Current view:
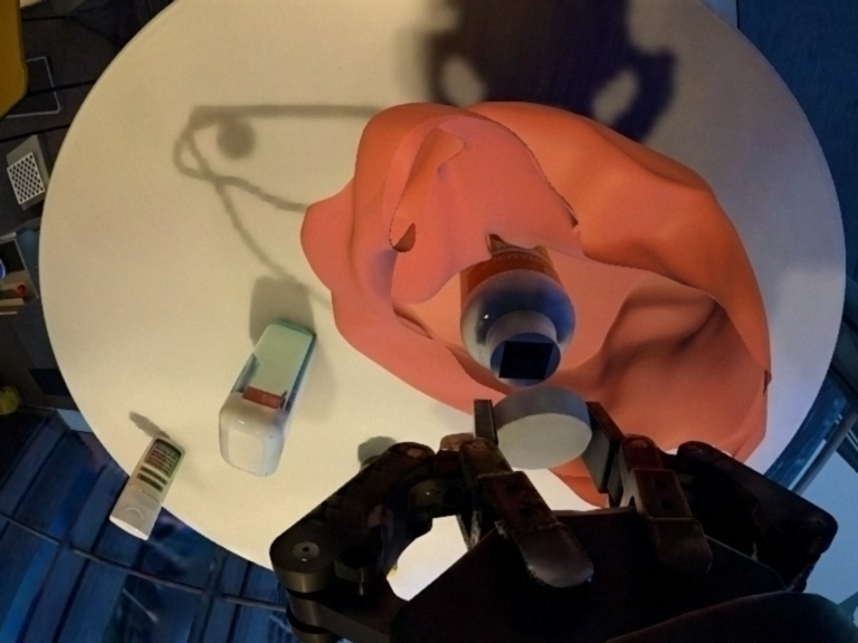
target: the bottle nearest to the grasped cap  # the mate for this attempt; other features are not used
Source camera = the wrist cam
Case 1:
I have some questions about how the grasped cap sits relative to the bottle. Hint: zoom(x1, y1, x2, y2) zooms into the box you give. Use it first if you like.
zoom(400, 250, 620, 470)
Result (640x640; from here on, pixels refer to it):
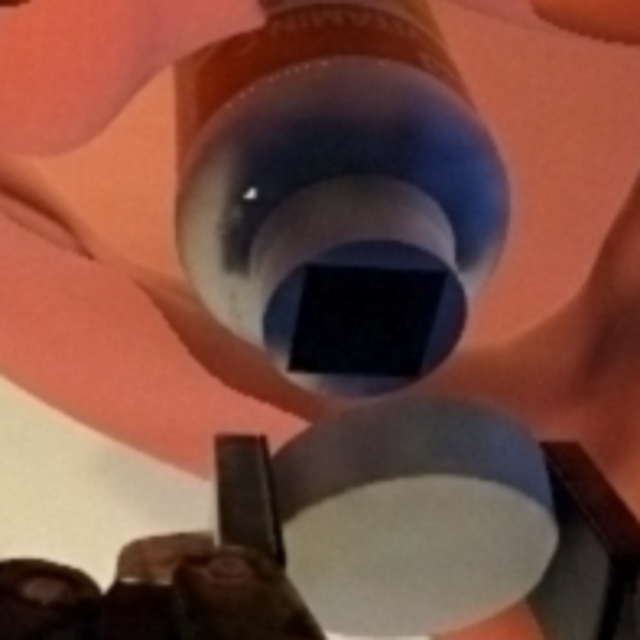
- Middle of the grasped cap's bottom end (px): (401, 491)
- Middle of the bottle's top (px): (365, 323)
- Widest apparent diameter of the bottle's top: 208 px
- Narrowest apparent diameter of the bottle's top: 156 px
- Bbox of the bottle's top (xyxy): [262, 240, 467, 398]
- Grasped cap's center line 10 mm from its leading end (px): (408, 553)
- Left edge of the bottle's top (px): (264, 346)
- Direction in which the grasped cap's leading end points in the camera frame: [0.08, -0.65, 0.76]
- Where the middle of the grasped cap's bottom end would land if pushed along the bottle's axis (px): (373, 354)
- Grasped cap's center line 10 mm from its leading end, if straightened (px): (412, 548)
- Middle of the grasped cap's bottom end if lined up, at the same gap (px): (394, 460)

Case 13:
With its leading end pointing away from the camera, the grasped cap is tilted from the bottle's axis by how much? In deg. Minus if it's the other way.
-5

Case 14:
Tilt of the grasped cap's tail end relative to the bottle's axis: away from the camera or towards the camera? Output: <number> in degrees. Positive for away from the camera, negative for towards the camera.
5

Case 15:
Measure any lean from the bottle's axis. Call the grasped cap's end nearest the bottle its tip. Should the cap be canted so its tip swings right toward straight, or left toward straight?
Left

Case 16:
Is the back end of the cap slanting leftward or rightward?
It slants leftward.

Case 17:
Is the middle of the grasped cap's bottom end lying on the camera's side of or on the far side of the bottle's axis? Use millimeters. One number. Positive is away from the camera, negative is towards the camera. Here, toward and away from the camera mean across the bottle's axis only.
7

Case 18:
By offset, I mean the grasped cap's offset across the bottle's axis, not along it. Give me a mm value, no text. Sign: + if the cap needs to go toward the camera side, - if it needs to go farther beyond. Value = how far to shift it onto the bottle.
7
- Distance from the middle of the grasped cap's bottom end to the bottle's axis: 7 mm
